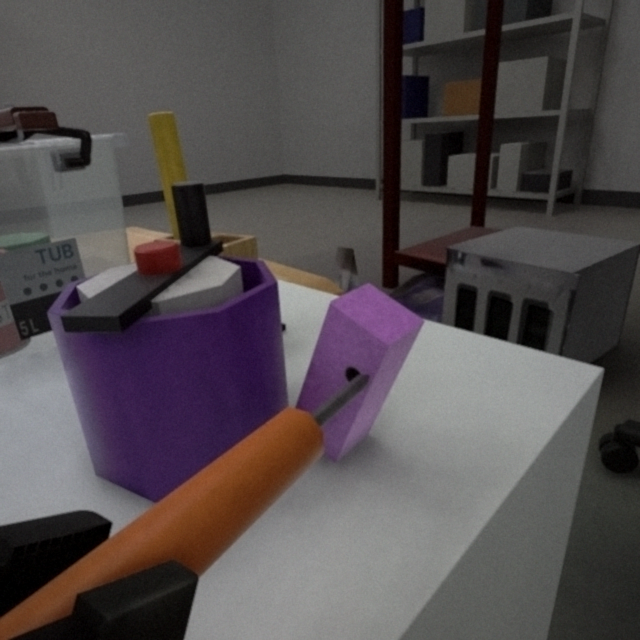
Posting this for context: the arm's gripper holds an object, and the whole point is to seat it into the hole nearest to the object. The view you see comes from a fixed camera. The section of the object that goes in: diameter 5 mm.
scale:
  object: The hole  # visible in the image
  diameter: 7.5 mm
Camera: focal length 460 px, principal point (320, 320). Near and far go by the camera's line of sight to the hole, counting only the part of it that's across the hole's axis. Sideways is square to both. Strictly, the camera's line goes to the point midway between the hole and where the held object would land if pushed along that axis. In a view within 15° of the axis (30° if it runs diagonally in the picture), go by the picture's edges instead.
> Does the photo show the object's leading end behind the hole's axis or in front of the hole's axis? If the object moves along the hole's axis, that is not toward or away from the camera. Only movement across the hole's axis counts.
In front
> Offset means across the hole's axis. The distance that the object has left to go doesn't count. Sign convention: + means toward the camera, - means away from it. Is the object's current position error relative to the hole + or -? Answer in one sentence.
The error is +.
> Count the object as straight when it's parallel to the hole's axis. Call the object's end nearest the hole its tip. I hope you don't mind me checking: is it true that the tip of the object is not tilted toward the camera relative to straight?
Yes
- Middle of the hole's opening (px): (353, 376)
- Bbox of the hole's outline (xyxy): [345, 367, 361, 385]
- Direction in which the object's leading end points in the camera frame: [0.50, -0.26, 0.82]
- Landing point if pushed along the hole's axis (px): (370, 374)
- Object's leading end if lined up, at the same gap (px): (351, 378)
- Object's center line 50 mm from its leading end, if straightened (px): (268, 447)
